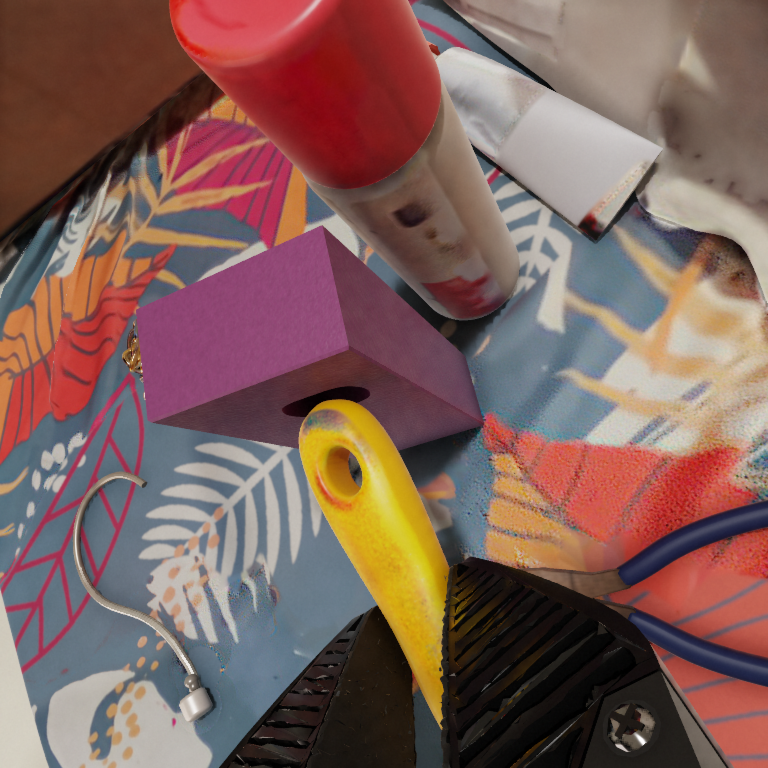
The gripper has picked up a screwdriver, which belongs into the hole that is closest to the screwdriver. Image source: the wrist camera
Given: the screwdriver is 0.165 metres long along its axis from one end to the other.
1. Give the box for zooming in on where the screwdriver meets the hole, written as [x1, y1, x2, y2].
[110, 338, 540, 768]
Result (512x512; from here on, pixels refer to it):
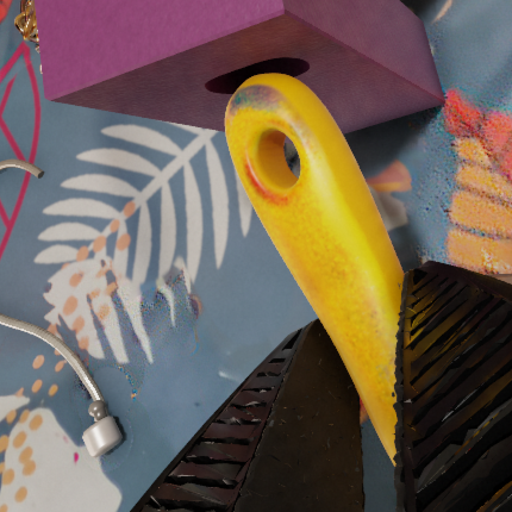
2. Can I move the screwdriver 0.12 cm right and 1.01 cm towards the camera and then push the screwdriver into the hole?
No. That move goes the wrong way. Tilt the screwdriver's back end 14.7 degrees left, pivoting on its leading end. Shift the screwdriver 0.12 cm right and 1.01 cm away from the camera. Then slide it straight in.
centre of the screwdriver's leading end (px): [251, 77]
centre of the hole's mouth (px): [257, 76]
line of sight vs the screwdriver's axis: 73.5 degrees
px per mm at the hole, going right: 5.2
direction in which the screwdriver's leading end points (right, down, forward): [-0.46, -0.85, 0.26]
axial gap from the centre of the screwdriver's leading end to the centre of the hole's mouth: 0.28 cm
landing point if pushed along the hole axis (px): [248, 62]
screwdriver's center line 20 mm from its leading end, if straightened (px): [273, 187]
